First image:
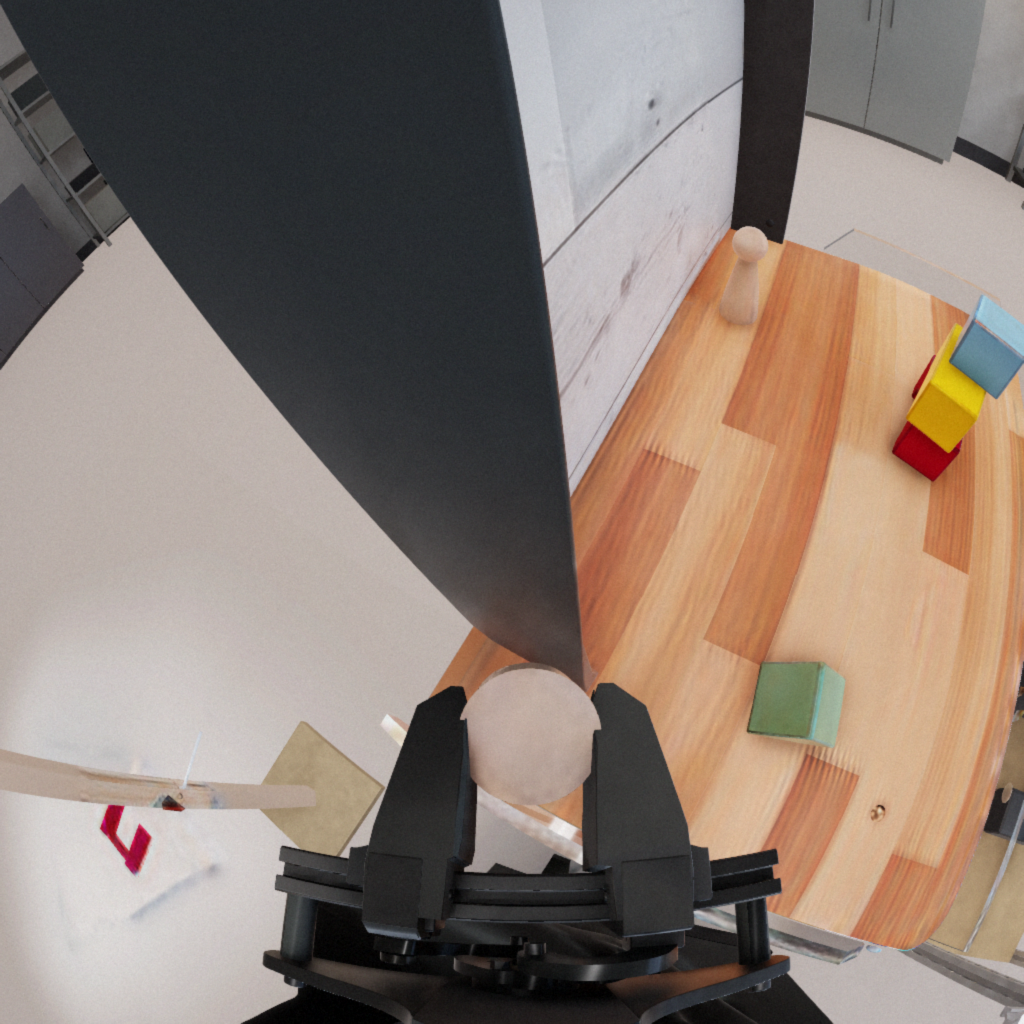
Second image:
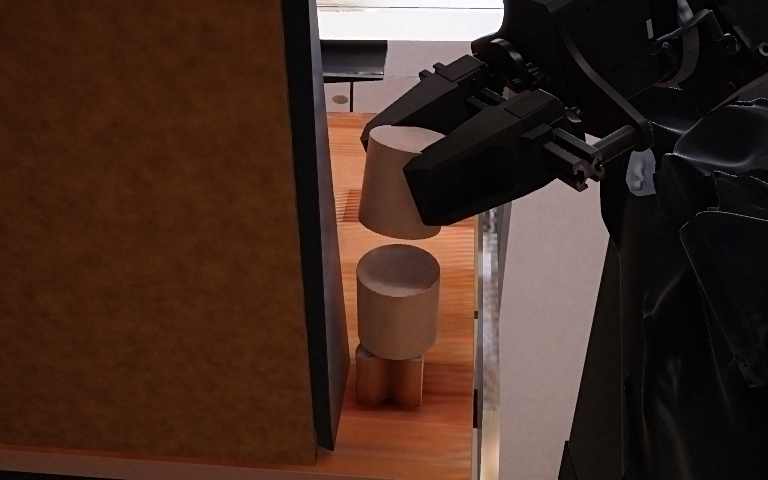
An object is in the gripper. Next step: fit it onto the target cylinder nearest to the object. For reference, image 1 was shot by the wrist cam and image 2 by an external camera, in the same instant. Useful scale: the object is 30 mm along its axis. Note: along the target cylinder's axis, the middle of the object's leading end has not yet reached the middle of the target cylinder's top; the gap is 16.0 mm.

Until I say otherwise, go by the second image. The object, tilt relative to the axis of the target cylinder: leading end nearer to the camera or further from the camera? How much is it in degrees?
12.9° nearer
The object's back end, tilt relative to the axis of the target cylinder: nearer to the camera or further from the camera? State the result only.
further
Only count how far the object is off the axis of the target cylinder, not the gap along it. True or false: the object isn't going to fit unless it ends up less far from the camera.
True
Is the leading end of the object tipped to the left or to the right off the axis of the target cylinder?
left
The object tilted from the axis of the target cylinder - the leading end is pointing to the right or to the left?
left
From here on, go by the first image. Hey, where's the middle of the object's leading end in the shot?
(529, 717)
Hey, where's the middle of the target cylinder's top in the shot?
(520, 712)
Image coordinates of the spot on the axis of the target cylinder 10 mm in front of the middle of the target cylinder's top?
(514, 709)
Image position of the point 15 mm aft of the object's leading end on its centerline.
(529, 726)
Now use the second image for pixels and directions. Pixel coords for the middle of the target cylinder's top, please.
(398, 268)
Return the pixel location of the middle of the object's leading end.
(399, 222)
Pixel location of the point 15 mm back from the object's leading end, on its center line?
(406, 181)
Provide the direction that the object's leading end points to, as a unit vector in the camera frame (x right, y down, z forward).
[-0.14, 0.90, 0.41]
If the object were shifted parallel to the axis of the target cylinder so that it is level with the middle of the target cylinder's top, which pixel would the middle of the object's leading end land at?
(398, 258)
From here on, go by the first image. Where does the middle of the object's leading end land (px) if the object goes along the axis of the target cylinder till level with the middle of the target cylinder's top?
(537, 720)
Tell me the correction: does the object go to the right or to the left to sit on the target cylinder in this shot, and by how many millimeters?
To the left, 5.0 millimeters
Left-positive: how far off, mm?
-5.0 mm
